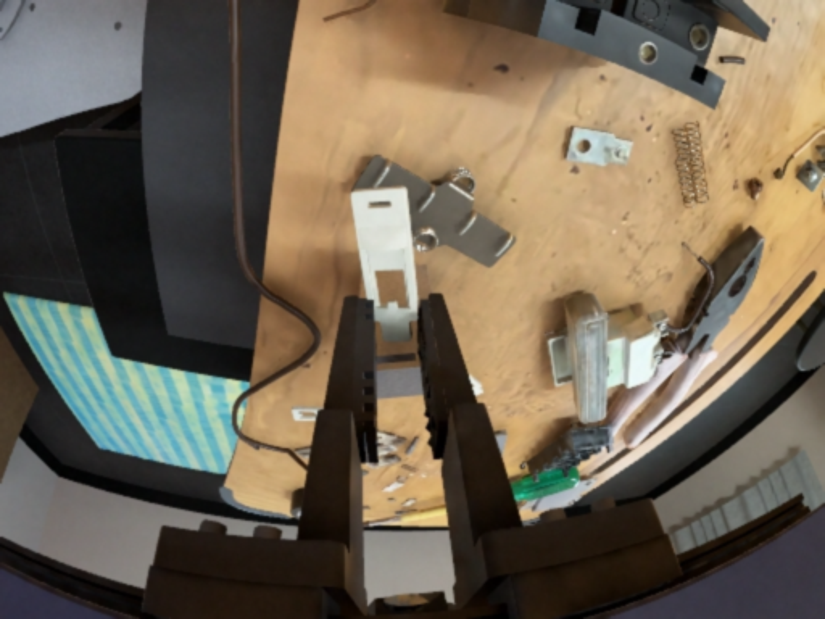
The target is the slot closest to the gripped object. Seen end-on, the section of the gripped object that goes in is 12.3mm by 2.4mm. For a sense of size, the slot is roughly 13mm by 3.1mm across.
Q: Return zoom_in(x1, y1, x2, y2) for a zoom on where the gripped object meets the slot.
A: zoom_in(220, 120, 590, 490)
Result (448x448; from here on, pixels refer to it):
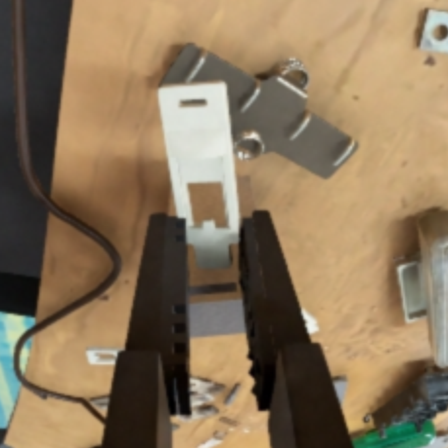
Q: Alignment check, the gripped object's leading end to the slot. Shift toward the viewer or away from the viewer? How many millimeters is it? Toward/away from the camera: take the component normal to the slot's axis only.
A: Away, 10 mm
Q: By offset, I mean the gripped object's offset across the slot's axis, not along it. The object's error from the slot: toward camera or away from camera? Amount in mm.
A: Toward camera, 10 mm.
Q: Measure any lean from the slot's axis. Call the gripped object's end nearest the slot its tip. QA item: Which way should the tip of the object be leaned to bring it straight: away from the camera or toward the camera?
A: The tip should be leaned 15° away from the camera.
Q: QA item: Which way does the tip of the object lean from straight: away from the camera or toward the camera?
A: The tip leans 15° toward the camera.
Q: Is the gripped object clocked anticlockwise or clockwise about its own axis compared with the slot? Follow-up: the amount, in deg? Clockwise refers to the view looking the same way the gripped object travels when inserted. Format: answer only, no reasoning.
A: Clockwise, 12°
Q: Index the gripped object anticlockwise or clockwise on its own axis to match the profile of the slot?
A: Anticlockwise
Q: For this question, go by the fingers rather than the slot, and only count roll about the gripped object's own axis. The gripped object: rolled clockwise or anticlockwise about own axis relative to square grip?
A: Clockwise
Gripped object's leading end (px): [214, 265]
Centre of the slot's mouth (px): [211, 289]
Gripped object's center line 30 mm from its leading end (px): [196, 131]
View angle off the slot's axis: 39°
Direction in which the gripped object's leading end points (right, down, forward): [0.09, 0.86, 0.50]
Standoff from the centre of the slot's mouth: 20 mm
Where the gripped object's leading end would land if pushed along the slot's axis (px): [221, 318]
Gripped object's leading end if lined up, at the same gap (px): [203, 235]
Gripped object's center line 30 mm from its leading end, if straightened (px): [200, 150]
